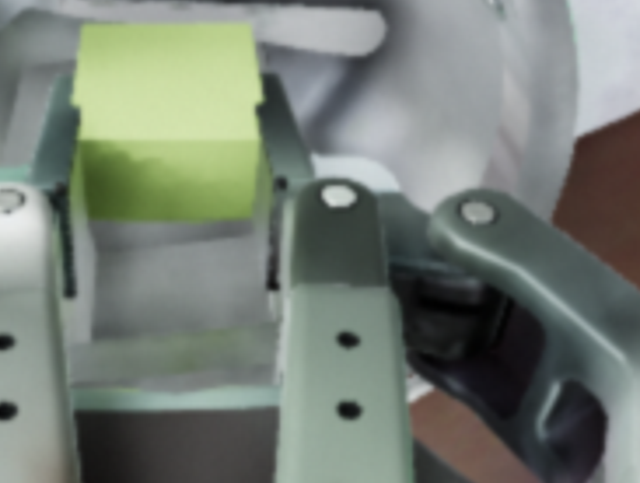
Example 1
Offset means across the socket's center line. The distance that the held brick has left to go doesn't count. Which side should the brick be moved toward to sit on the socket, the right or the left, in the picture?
left

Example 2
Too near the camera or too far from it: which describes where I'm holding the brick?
Too far from it.

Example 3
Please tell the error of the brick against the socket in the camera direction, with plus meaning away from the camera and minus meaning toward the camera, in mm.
+18.2 mm

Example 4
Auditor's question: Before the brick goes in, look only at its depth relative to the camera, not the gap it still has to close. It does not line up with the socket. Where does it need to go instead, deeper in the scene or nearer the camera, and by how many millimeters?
Nearer the camera, 18.2 mm

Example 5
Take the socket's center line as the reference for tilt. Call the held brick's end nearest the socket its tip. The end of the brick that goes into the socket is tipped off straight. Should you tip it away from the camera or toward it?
toward

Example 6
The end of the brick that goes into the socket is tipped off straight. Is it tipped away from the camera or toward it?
away

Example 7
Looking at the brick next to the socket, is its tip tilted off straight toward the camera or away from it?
Its tip is tilted off away from the camera.

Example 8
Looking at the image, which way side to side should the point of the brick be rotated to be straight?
Right

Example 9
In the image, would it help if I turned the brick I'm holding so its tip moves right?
Yes
